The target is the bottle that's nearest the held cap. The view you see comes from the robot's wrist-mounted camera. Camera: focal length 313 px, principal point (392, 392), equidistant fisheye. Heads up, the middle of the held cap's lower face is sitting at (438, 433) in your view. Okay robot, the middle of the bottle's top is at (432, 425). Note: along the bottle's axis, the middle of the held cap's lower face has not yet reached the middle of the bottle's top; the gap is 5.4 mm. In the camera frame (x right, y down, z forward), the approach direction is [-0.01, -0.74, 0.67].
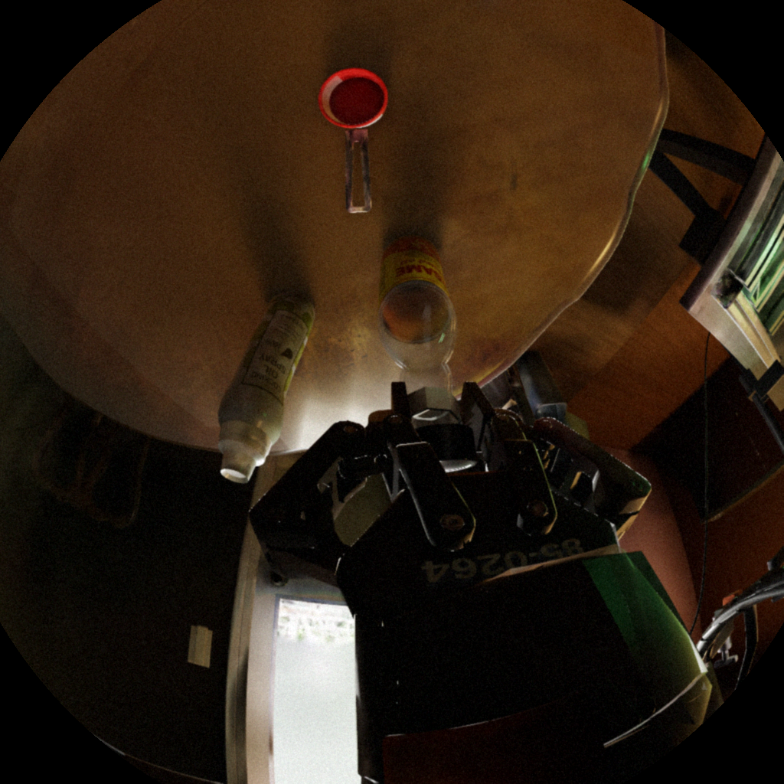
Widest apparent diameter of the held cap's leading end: 70 px
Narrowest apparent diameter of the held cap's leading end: 19 px
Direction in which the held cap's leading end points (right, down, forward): [-0.04, -0.91, 0.41]
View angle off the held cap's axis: 74°
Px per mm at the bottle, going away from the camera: 1.1
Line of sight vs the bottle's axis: 54°
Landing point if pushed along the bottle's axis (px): (437, 425)
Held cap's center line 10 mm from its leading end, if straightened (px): (440, 451)
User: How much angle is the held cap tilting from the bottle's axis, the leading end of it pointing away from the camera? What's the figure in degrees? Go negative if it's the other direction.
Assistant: -18
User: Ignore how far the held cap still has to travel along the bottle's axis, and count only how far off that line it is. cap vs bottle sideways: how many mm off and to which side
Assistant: 2.7 mm, right
